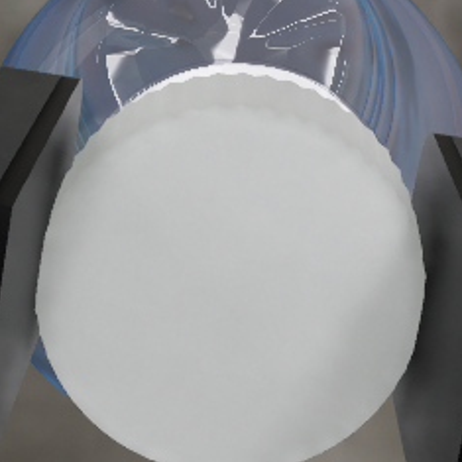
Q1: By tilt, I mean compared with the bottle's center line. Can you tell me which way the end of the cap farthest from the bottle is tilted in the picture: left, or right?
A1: Left
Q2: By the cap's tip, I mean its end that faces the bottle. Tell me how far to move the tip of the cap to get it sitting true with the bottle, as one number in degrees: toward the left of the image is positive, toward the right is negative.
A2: 2°
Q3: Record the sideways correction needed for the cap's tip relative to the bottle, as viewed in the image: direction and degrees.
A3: Left, 2°
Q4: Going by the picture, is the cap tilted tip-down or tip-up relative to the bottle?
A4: tip-up
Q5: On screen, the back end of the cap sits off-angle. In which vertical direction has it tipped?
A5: Down
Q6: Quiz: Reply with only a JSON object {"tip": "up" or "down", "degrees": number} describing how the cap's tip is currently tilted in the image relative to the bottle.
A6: {"tip": "up", "degrees": 7}
